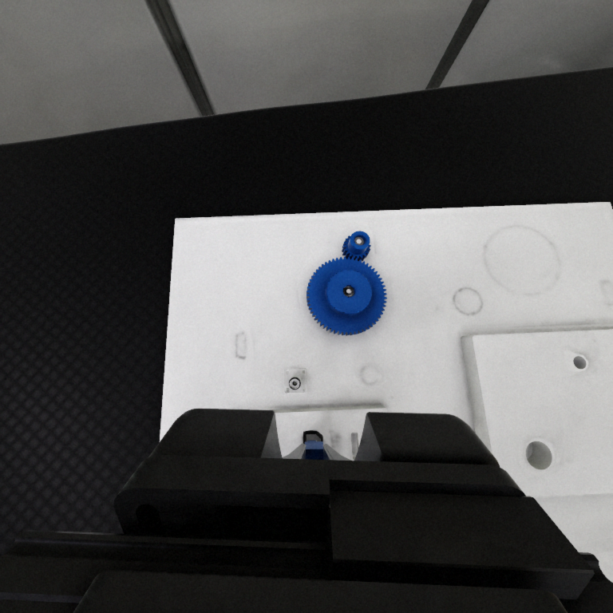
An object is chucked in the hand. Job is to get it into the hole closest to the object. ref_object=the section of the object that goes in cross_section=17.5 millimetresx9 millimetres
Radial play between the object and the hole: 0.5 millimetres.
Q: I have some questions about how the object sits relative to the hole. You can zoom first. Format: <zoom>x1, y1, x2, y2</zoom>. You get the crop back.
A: <zoom>270, 410, 370, 510</zoom>
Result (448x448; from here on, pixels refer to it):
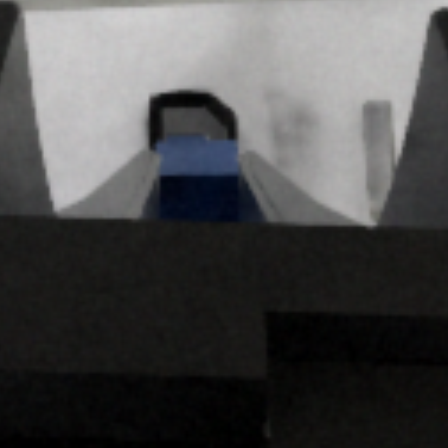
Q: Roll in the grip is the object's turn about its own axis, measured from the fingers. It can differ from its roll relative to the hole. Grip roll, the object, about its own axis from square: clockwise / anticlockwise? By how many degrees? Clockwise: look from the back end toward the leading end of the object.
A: Anticlockwise, 2°
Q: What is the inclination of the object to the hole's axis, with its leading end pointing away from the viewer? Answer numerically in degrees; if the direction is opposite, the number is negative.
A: +5
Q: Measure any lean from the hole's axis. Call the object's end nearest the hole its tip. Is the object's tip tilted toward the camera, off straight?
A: No.
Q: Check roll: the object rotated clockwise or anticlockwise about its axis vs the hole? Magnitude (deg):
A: Clockwise, 1°
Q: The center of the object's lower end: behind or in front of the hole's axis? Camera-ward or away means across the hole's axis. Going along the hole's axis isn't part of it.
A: Behind
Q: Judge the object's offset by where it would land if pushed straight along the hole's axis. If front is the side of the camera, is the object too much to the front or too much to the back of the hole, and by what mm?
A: Too much to the back, 2.0 mm.
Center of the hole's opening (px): [196, 172]
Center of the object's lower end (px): [197, 198]
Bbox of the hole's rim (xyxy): [161, 107, 229, 239]
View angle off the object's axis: 17°
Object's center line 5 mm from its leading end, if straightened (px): [198, 214]
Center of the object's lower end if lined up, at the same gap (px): [196, 184]
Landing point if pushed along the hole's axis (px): [196, 186]
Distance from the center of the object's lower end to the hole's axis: 2.0 mm
